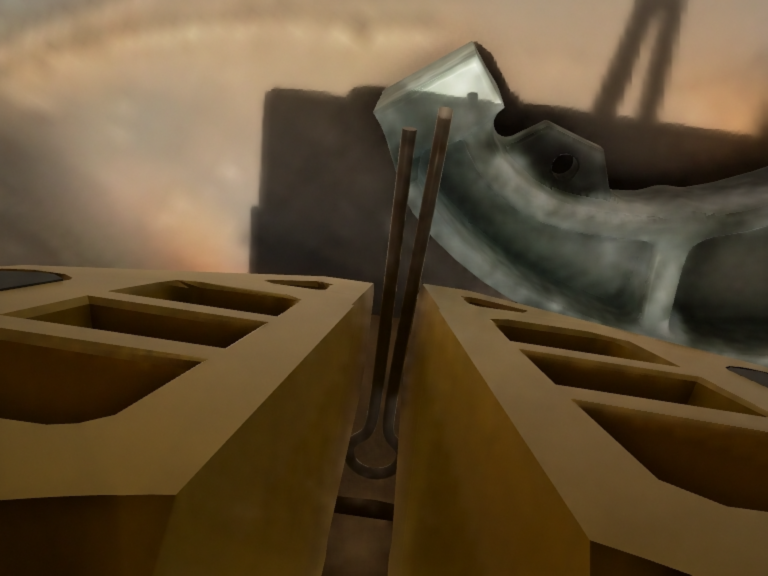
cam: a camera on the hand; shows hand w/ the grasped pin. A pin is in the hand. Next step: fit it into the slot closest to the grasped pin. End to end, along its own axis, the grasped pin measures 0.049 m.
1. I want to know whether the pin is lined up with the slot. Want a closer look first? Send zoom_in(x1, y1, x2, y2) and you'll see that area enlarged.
zoom_in(200, 226, 550, 576)
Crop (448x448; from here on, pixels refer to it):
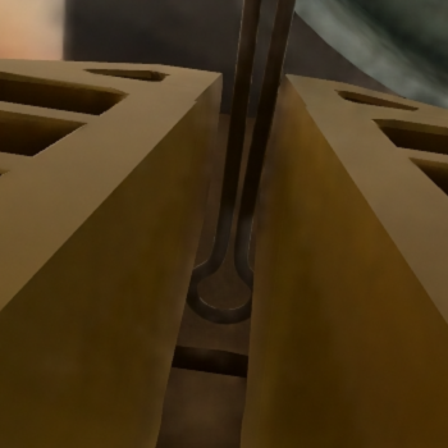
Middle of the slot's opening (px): (210, 360)
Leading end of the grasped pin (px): (219, 322)
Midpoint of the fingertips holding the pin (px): (246, 146)
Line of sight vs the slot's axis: 43°
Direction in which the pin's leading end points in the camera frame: [-0.12, 0.87, 0.47]
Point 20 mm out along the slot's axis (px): (232, 200)
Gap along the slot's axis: 2.6 mm
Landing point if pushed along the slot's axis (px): (216, 340)

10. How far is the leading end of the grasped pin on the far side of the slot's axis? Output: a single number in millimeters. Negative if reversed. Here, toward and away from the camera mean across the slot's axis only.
2.8
